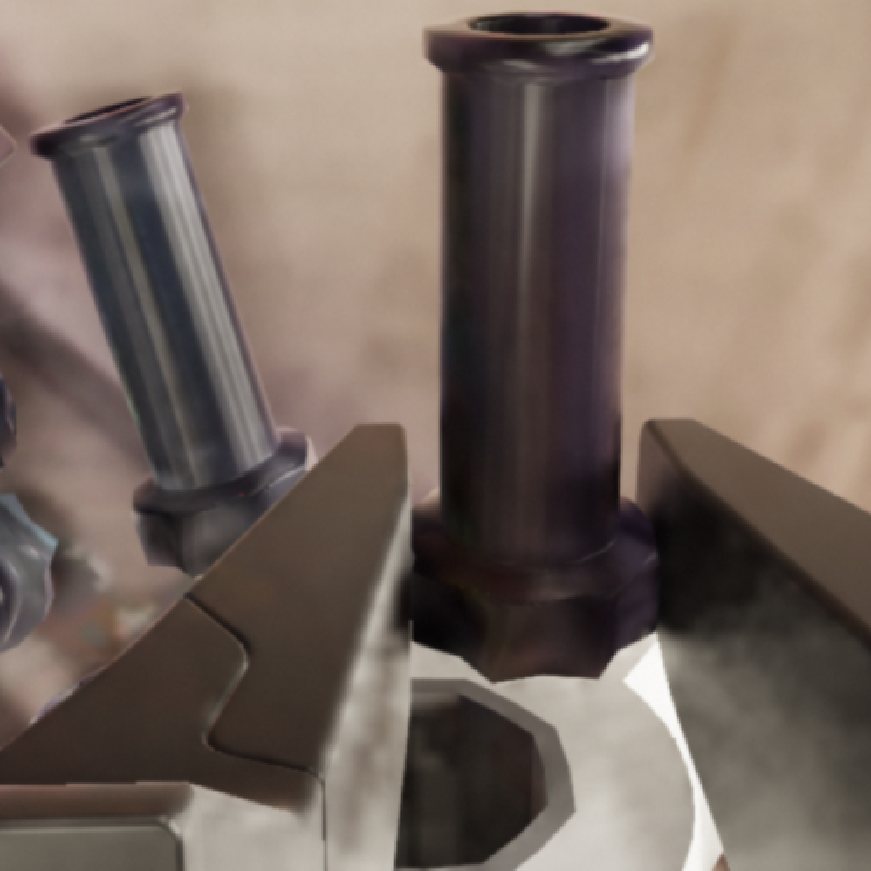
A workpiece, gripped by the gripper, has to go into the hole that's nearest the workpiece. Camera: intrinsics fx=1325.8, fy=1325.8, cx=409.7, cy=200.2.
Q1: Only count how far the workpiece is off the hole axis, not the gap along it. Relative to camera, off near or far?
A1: Far

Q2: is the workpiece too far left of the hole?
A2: no

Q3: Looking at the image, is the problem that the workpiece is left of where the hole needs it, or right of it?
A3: It's right of it.
